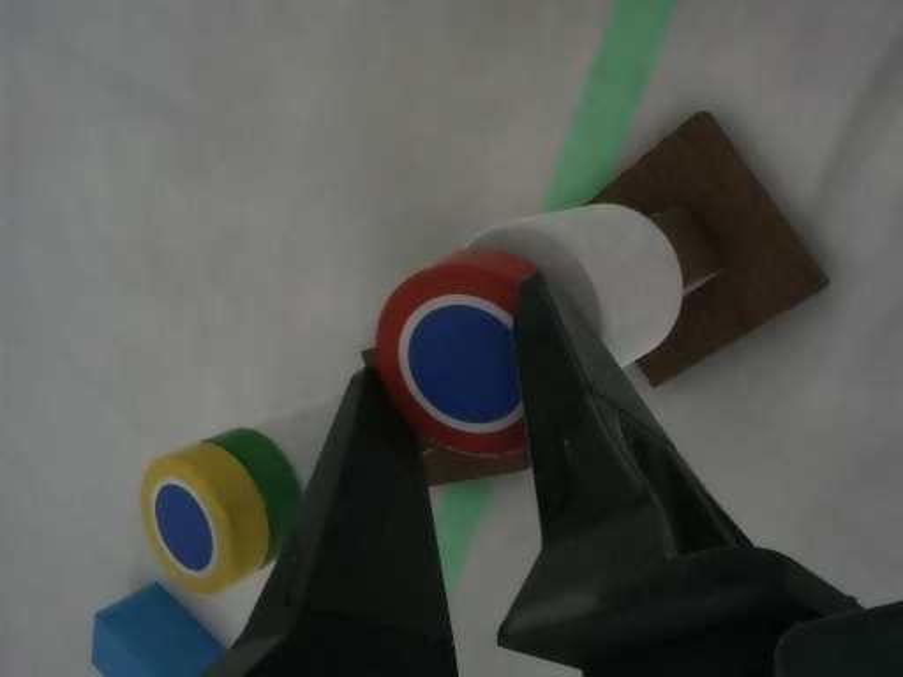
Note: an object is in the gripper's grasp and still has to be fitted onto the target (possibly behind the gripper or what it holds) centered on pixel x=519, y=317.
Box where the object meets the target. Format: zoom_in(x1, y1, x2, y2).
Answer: zoom_in(320, 100, 720, 500)
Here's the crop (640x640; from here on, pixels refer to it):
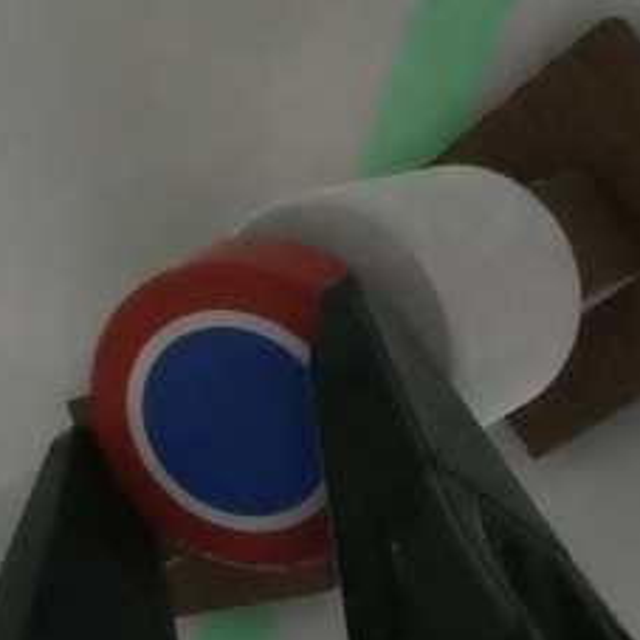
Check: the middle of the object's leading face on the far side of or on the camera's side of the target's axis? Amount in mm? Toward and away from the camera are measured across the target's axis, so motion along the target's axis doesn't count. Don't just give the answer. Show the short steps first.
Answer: Leading end at [272, 384], target at [319, 346]
Gap along the axis ≈ 7.1 mm
Pushed straight on, it lands at [301, 372]
Its miss has a component of 26.3 px away from the camera
Scale that way ≈ 6.24 px/mm
Offset = 26.3 / 6.24 = 4.2 mm
Answer: far side, 4.2 mm
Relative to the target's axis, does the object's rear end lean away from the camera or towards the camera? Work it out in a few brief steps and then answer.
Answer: Leading end at [272, 384]
10 mm back along its center line: [244, 414]
If it were straight, that would be at [227, 402]
The difference has a component of 9.5 px towards the camera
At about 6.38 px/mm, that's 9.5 / 6.38 = 1.5 mm
Its rear end leans asin(1.5 / 10) = 9° that way, so its leading end points away from the camera
Answer: towards
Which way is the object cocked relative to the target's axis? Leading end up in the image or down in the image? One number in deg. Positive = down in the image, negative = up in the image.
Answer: -12
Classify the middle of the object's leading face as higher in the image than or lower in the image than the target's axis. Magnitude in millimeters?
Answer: lower, 2.3 mm
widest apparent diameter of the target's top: 304 px
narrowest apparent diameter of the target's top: 254 px
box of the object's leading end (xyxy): [132, 233, 425, 523]
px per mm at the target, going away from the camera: 6.3
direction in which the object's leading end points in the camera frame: [0.38, -0.37, 0.85]
